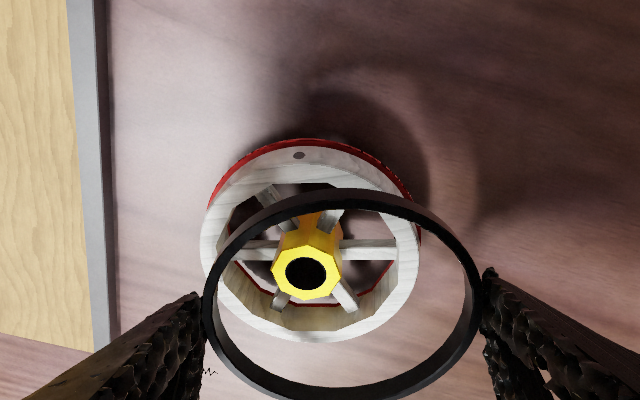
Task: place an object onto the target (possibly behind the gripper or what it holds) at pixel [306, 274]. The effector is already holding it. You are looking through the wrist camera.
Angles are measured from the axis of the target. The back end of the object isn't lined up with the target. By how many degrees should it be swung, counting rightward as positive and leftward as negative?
-4.8°
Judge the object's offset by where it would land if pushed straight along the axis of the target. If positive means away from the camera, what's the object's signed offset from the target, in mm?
+4.3 mm
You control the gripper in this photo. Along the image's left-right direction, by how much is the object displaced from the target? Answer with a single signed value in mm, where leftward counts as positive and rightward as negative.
-10.5 mm
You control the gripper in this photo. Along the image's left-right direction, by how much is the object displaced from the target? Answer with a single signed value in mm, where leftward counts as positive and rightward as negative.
-10.5 mm
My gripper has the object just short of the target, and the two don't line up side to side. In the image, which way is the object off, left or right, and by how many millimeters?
Right, 10.5 mm
